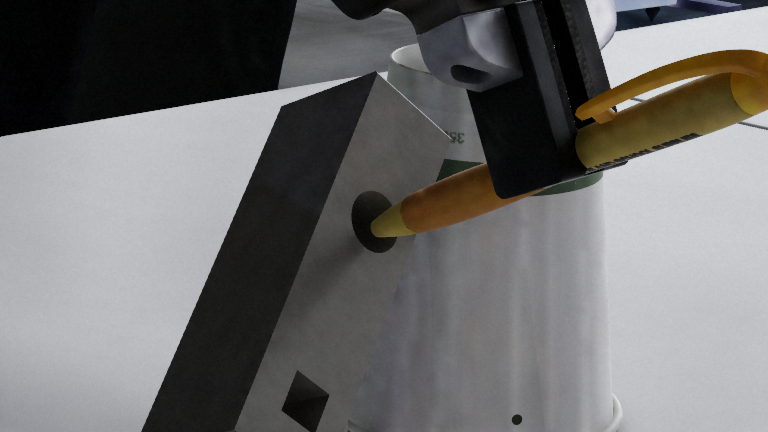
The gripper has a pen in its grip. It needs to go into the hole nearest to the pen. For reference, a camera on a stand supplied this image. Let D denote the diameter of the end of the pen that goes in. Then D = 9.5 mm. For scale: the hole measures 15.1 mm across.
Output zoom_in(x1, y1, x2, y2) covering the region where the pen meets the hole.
zoom_in(280, 150, 460, 330)
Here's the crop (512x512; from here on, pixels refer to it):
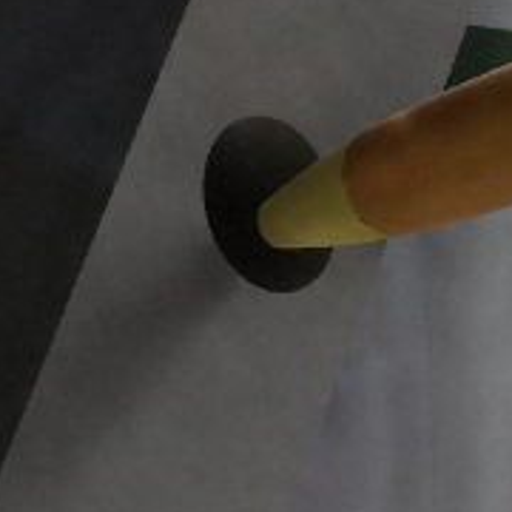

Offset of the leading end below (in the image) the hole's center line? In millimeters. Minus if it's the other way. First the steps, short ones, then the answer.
Leading end at [276, 223], hole at [270, 204]
Gap along the axis ≈ 1.4 mm
Pushed straight in, it lands at [265, 227]
Its miss has a component of 20.6 px toward the bottom of the picture
Scale that way ≈ 12.06 px/mm
Offset = 20.6 / 12.06 = 1.7 mm
Final answer: +1.7

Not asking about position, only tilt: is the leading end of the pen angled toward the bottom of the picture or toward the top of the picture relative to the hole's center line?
down

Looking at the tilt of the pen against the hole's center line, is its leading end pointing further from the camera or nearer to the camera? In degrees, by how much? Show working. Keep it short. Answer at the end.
If it were straight, the pen would be seen about 45° from end-on
It's seen about 39° from end-on
Its back end leans 45 - 39 = 6° nearer to the camera, so its leading end points further from the camera
Final answer: 6 deg further

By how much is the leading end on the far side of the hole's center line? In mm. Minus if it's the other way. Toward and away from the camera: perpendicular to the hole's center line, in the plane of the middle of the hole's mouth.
-1.3

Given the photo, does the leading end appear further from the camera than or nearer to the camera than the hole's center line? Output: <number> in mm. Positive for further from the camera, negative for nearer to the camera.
-1.3

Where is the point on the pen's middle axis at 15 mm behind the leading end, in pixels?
[385, 183]

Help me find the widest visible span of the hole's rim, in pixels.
181

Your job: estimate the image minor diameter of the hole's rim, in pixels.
128

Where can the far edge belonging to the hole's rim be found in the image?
[332, 186]

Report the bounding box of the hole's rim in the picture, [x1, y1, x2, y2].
[203, 115, 336, 293]

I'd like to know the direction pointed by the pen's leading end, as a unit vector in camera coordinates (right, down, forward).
[-0.59, 0.22, 0.78]
